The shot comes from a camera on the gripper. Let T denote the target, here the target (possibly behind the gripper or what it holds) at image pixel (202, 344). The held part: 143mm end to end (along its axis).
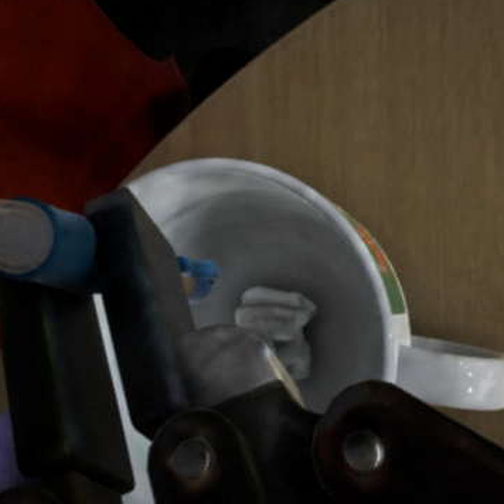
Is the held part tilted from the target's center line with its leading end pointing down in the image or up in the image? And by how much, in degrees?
1 deg down

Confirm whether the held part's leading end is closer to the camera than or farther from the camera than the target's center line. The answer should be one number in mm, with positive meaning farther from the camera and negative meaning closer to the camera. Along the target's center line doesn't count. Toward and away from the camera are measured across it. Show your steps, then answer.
Leading end at (205,288), target at (202,344)
Gap along the axis ≈ 23.0 mm
Pushed straight in, it lands at (232,290)
Its miss has a component of 31.3 px closer to the camera
Scale that way ≈ 2.97 px/mm
Offset = 31.3 / 2.97 = 10.5 mm
=> -10.5

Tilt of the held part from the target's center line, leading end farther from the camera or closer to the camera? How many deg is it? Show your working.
Leading end at (205,288)
50 mm back along its center line: (163,278)
If it were straight, that would be at (123,284)
The difference has a component of 38.7 px closer to the camera
At about 4.07 px/mm, that's 38.7 / 4.07 = 9.5 mm
Its back end leans asin(9.5 / 50) = 11° that way, so its leading end points farther from the camera
=> 11 deg farther

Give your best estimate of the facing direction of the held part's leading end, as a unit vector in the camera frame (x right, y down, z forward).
[0.13, 0.12, 0.98]

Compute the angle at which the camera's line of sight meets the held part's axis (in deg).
11

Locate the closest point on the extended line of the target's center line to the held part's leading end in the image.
(173,347)
